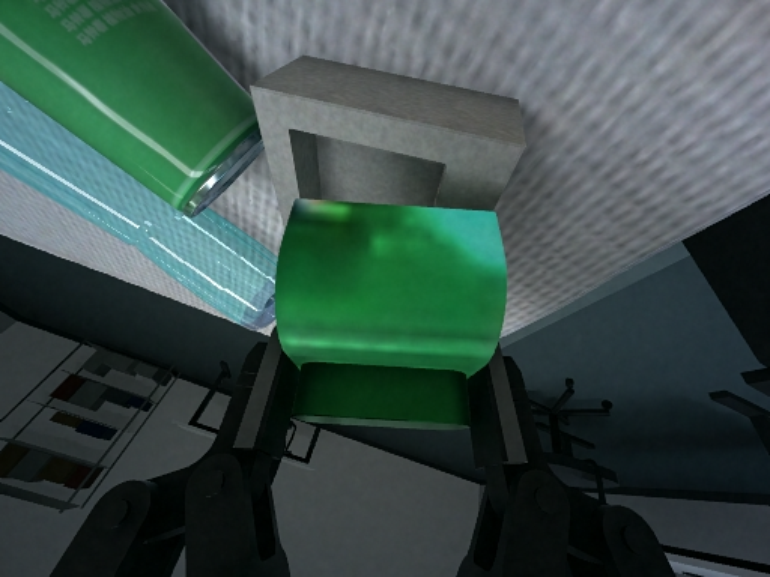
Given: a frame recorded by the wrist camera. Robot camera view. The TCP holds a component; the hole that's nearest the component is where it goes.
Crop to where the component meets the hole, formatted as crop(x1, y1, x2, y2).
crop(170, 10, 650, 490)
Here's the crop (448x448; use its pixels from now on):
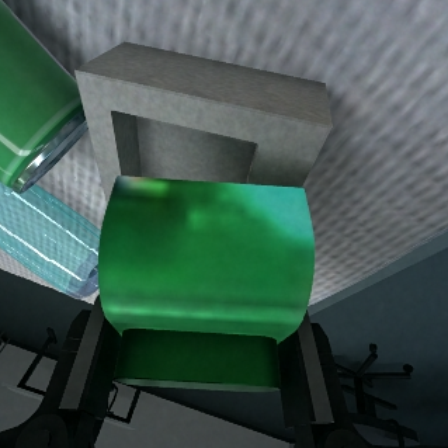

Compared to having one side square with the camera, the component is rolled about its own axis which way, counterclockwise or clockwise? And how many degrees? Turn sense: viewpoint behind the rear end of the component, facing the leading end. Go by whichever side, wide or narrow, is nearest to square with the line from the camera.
clockwise, 2°

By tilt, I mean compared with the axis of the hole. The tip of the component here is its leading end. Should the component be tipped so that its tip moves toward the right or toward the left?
Its tip should move toward the right.

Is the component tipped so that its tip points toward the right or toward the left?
Its tip points toward the left.

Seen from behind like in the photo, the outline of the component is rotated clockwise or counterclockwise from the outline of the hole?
counterclockwise

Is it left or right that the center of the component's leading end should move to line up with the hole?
left

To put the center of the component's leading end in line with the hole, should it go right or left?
left

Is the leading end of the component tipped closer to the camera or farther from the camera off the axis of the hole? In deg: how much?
closer, 4°

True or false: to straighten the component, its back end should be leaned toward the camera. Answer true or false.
true

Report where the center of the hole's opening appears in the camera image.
[180, 189]

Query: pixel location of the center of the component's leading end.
[205, 237]

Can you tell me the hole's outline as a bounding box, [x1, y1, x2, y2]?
[110, 109, 258, 245]

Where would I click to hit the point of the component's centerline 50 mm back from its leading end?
[199, 361]

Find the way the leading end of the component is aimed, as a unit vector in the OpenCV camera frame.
[0.05, -0.86, 0.51]

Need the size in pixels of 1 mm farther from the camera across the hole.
1.6

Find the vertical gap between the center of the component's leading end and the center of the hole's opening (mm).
28.6 mm

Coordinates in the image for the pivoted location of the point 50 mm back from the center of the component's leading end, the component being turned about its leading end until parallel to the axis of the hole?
[168, 350]

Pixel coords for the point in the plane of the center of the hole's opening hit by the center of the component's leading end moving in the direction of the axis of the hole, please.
[218, 197]

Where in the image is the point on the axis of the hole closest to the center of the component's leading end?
[161, 228]
